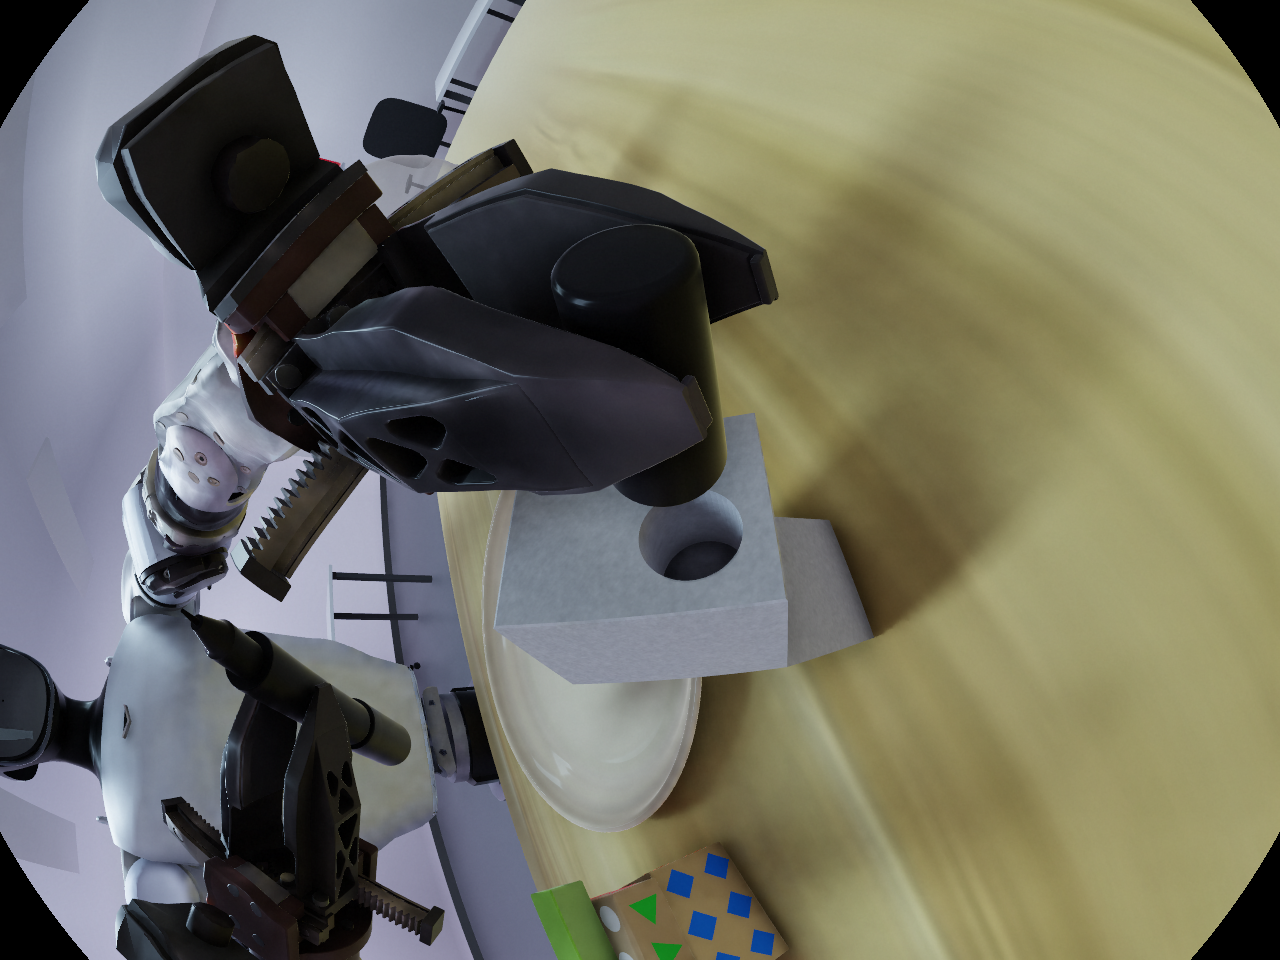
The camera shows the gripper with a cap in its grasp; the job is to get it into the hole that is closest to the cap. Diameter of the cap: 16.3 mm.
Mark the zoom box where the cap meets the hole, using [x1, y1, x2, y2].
[440, 180, 990, 730]
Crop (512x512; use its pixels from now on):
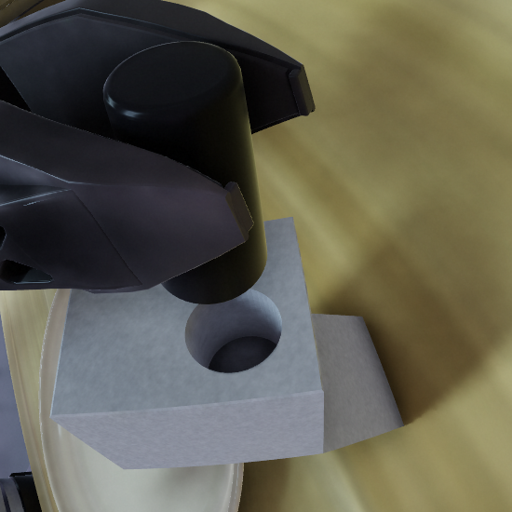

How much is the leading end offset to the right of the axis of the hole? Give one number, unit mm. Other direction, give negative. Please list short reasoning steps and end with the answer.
Leading end at (210, 256), hole at (232, 328)
Gap along the axis ≈ 19.8 mm
Pushed straight in, it lands at (234, 326)
Its miss has a component of 2.3 px right
Scale that way ≈ 5.66 px/mm
Offset = 2.3 / 5.66 = 0.4 mm
Answer: 0.4

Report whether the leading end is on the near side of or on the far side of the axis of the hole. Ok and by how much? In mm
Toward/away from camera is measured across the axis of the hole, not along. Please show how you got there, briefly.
Leading end at (210, 256), hole at (232, 328)
Gap along the axis ≈ 19.8 mm
Pushed straight in, it lands at (234, 326)
Its miss has a component of 0.5 px to the far side
Scale that way ≈ 4.77 px/mm
Offset = 0.5 / 4.77 = 0.1 mm
Answer: far side, 0.1 mm

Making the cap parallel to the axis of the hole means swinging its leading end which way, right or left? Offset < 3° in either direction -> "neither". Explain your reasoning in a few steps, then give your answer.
Leading end at (210, 256)
30 mm back along its center line: (170, 75)
If it were straight, that would be at (144, 71)
The difference has a component of 21.9 px right
At about 10.12 px/mm, that's 21.9 / 10.12 = 2.2 mm
Its tail end leans asin(2.2 / 30) = 4° that way, so its leading end points left
Answer: right

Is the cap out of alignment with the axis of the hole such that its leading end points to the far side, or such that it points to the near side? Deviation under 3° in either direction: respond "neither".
far side

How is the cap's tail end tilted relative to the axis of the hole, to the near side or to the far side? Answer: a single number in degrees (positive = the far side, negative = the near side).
-5
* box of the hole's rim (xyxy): [184, 287, 281, 373]
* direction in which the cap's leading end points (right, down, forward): [0.17, 0.55, 0.82]
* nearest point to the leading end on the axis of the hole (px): (208, 257)
